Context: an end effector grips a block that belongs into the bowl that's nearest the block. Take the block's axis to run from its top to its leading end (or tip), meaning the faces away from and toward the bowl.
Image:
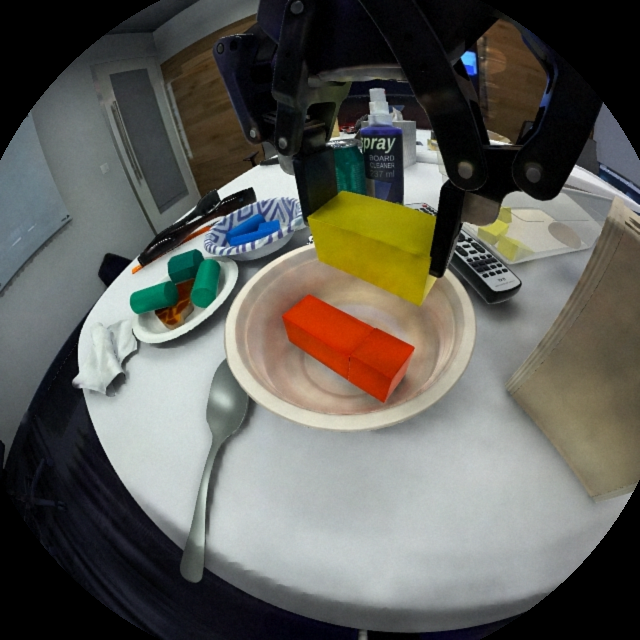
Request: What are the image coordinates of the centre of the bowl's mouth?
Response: [347, 300]
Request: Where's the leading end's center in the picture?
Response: [379, 263]
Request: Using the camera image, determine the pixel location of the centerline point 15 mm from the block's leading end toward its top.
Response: [379, 241]
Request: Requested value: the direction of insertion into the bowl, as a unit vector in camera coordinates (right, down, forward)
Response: [0.14, 0.67, 0.73]
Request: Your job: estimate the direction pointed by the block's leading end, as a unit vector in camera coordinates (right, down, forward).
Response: [0.19, 0.54, 0.82]
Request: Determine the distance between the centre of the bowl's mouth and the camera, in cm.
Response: 14.7 cm
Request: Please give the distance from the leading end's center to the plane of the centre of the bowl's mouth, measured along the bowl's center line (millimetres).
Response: 27
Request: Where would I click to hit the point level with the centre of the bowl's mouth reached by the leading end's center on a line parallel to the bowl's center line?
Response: [378, 301]
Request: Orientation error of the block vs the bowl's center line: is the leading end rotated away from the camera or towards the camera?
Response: Away
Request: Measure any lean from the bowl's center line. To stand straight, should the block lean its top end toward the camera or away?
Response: away
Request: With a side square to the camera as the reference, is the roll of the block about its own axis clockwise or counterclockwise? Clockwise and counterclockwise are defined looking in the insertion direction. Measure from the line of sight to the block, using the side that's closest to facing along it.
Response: Clockwise
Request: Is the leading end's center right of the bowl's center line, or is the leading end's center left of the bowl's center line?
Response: Right
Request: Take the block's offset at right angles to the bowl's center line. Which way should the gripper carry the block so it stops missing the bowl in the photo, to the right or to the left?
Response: It should carry it to the left.
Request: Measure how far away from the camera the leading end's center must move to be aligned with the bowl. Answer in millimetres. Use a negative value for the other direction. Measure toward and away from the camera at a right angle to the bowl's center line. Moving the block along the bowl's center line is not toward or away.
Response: 1
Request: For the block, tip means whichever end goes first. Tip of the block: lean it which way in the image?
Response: Left
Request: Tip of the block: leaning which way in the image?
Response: Right
